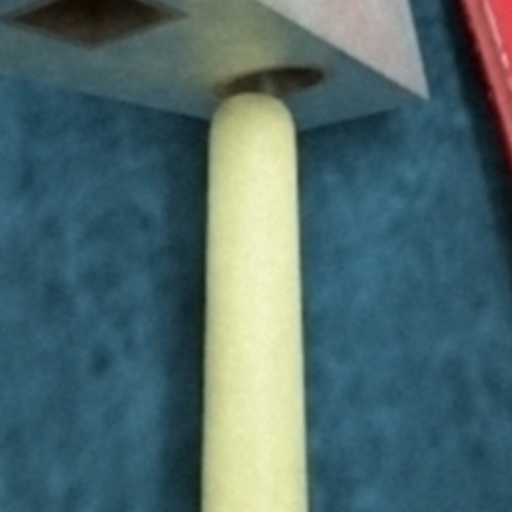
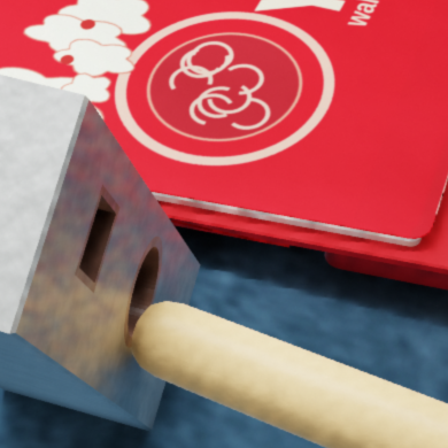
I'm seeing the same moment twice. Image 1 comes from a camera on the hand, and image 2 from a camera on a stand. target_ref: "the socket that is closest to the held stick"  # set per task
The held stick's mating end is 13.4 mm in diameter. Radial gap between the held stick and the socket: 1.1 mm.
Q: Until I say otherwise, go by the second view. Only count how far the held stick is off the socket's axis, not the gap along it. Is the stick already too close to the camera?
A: No
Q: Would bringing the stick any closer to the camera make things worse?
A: No
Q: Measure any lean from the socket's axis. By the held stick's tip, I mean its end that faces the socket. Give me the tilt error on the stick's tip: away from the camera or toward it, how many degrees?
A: Away from the camera, 4°
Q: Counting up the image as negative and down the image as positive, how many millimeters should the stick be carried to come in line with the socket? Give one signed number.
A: -6.1 mm
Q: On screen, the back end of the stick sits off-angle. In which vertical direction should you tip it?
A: Up
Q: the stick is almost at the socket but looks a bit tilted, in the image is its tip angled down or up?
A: its tip is angled up.
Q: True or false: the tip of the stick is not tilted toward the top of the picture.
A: False
